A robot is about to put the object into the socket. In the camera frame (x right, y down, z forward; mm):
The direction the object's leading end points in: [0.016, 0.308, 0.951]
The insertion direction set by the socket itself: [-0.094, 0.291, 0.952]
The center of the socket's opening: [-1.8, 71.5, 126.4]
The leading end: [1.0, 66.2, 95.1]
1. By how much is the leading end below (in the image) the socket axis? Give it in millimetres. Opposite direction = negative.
+4.1
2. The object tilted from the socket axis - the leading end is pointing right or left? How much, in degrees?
right, 6°
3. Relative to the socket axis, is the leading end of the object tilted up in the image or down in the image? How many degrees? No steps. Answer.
down, 1°
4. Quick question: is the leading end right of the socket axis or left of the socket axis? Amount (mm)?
left, 0.2 mm
